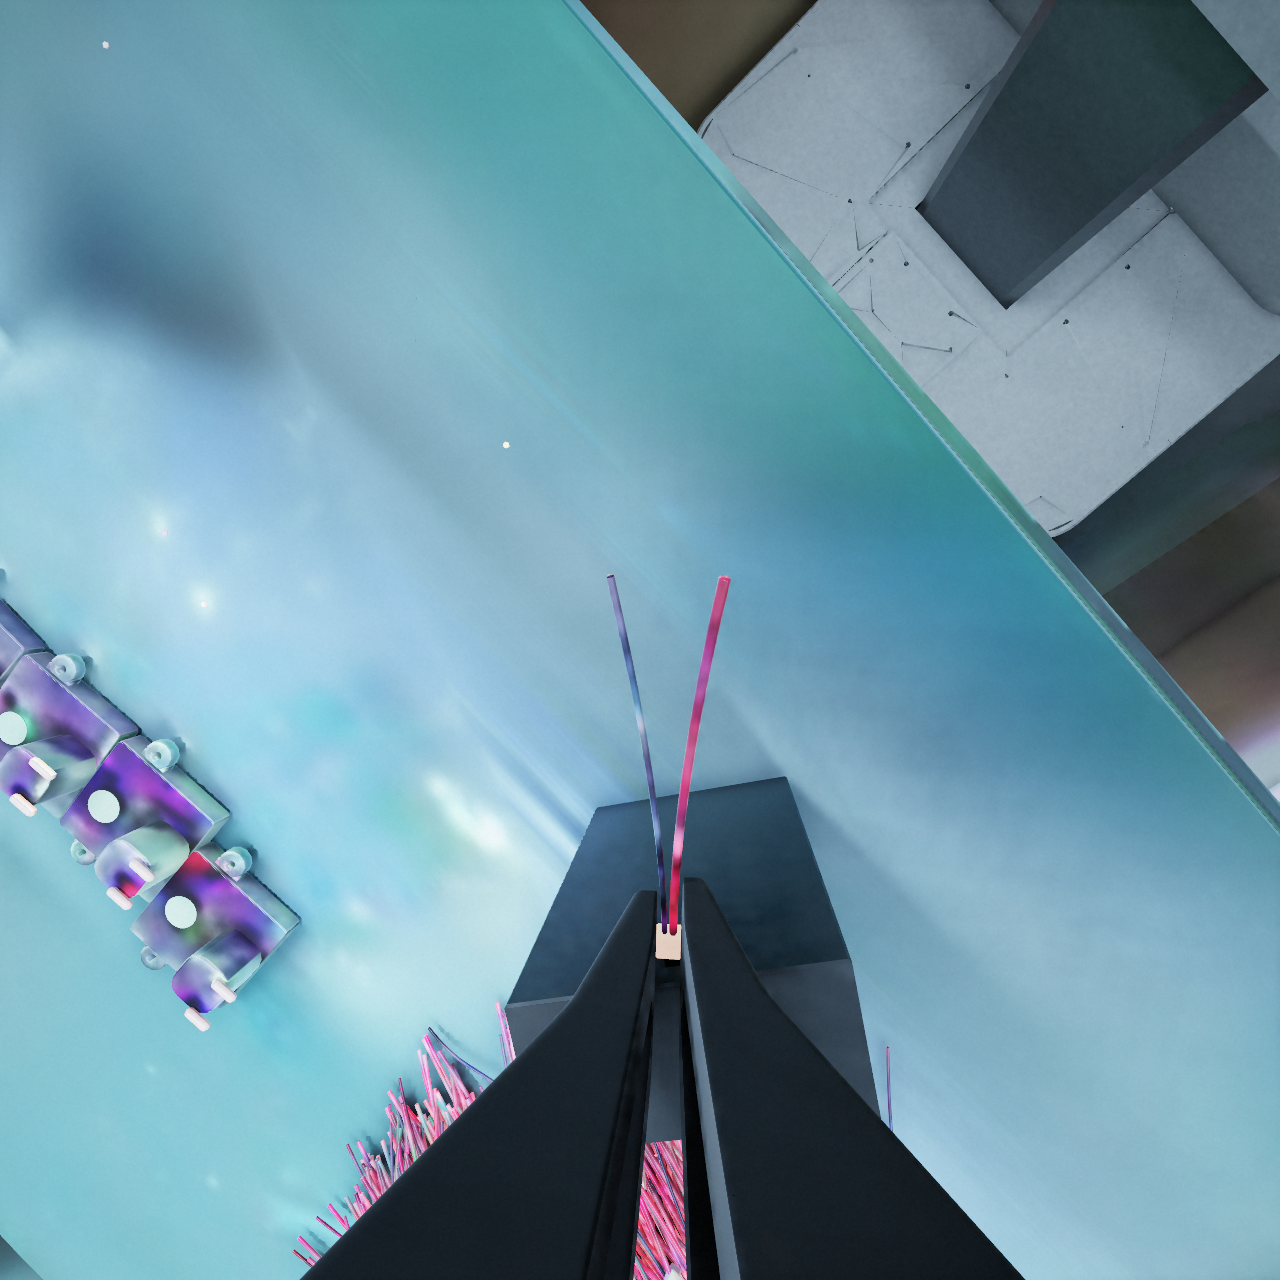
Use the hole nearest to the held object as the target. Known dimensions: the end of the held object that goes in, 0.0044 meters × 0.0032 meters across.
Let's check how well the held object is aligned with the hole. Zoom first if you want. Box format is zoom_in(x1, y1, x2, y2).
zoom_in(590, 790, 820, 1020)
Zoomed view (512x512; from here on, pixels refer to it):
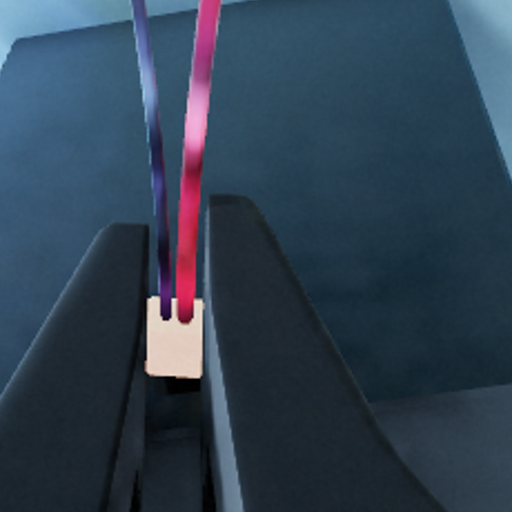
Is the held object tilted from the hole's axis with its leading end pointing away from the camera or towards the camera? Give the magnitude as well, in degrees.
away, 33°
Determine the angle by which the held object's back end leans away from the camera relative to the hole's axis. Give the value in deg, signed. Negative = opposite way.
-33
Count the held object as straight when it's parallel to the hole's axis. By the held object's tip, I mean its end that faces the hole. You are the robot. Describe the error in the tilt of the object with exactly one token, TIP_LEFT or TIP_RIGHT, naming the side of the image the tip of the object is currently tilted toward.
TIP_LEFT
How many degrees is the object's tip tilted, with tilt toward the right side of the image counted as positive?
-7°
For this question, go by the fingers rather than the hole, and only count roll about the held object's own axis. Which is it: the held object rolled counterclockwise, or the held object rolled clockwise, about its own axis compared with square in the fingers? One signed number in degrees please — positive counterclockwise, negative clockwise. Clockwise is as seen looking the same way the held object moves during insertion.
-1
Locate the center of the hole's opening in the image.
(211, 362)
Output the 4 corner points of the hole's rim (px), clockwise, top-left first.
(159, 343), (267, 328), (267, 381), (152, 397)
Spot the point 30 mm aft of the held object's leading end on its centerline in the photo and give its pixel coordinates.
(179, 108)
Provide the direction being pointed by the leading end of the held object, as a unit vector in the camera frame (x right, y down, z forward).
[0.02, 0.79, 0.61]
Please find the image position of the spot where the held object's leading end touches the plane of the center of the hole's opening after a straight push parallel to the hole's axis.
(178, 371)
